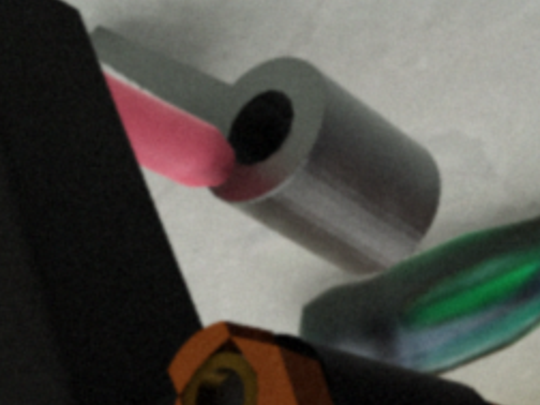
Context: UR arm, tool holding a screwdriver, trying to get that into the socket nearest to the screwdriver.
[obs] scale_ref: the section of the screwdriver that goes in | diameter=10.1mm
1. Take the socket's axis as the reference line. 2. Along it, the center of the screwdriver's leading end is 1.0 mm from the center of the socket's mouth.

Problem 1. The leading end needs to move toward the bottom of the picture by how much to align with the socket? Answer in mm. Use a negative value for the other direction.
-8.2
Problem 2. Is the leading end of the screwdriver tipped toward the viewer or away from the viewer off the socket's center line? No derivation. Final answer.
away
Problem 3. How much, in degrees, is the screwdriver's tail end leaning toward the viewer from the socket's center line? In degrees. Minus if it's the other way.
5
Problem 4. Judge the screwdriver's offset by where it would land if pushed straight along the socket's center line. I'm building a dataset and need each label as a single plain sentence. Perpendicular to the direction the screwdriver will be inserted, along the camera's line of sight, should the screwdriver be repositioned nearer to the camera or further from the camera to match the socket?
It should be repositioned nearer to the camera.
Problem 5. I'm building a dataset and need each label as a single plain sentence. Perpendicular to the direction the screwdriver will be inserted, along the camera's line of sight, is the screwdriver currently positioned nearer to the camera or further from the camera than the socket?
It is positioned further from the camera.
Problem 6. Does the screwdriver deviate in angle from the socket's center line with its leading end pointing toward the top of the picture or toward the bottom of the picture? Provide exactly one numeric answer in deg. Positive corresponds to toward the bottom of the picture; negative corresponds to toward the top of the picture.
-4
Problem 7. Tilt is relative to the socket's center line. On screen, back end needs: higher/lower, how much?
Higher, 4°
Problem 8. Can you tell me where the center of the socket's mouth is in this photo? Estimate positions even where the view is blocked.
(260, 127)
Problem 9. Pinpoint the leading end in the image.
(217, 164)
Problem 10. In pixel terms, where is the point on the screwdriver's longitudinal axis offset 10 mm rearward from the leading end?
(173, 142)
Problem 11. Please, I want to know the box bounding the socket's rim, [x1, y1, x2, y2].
[227, 90, 293, 165]
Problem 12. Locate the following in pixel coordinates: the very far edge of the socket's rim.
(237, 113)
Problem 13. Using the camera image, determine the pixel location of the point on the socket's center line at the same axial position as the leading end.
(255, 124)
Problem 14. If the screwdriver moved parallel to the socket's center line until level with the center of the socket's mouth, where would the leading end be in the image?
(221, 167)
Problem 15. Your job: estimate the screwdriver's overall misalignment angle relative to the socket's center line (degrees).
6
